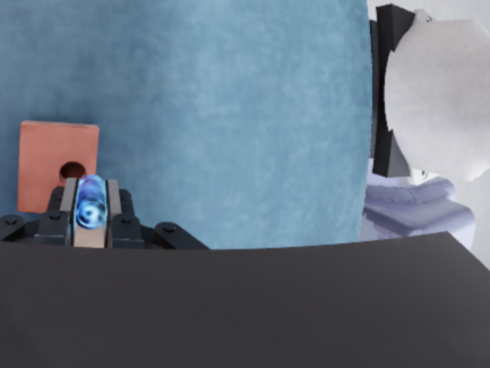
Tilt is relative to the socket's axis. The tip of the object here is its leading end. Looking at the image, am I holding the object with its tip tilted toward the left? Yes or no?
No

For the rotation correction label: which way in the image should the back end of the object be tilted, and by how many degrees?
Right, 4°

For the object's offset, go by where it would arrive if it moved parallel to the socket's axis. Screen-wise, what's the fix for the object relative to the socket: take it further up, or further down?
Take it further up on the screen.

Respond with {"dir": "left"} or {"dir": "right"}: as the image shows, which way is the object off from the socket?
{"dir": "right"}

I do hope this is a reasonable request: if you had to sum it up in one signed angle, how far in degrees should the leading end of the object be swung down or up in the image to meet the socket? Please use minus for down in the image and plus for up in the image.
-5°

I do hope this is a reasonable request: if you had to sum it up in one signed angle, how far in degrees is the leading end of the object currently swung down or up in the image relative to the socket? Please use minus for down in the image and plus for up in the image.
+5°
